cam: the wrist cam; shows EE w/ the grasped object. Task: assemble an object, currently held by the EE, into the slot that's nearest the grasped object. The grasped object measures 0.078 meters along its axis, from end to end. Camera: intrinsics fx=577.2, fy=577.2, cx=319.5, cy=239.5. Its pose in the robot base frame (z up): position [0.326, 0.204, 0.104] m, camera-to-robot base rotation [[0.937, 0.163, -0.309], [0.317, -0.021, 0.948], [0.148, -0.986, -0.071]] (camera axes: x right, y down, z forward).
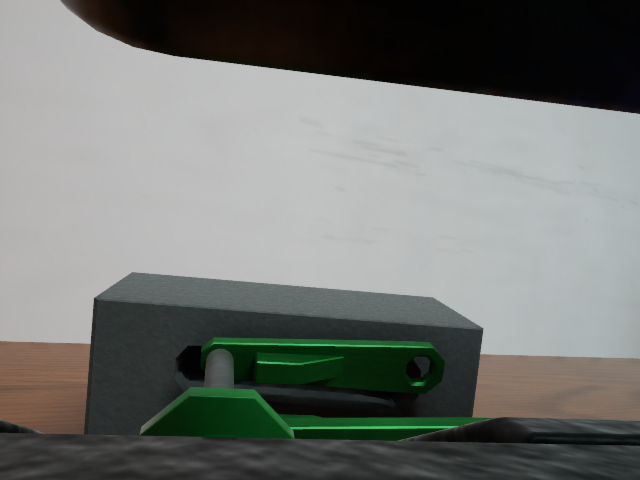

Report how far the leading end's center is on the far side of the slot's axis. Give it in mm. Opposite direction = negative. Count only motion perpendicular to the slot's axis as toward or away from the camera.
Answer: -5.5

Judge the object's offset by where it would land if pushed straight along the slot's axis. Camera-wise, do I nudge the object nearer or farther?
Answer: farther

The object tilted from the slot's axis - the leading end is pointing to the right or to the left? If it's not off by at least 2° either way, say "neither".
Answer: neither

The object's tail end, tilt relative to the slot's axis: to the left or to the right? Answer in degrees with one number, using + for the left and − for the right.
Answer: 0

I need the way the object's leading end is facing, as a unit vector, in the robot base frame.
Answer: [-0.48, 0.87, 0.13]

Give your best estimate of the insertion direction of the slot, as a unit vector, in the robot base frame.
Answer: [-0.42, 0.91, 0.00]

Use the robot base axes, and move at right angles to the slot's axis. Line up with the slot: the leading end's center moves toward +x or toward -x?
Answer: -x

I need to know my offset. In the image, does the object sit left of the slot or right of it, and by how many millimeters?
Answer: Right of it, 7.9 mm

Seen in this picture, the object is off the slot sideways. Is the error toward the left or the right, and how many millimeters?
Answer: Toward the right, 7.9 mm

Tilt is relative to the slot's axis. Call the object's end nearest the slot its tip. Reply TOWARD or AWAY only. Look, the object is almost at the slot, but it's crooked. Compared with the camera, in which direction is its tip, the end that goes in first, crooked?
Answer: TOWARD

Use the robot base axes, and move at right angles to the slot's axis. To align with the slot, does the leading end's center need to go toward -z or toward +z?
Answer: -z
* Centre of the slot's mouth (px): (300, 376)
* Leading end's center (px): (324, 360)
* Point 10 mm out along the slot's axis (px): (303, 388)
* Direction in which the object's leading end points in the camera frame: [-0.15, -0.22, 0.96]
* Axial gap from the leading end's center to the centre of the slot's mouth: 9.4 mm
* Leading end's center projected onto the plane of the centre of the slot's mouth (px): (320, 350)
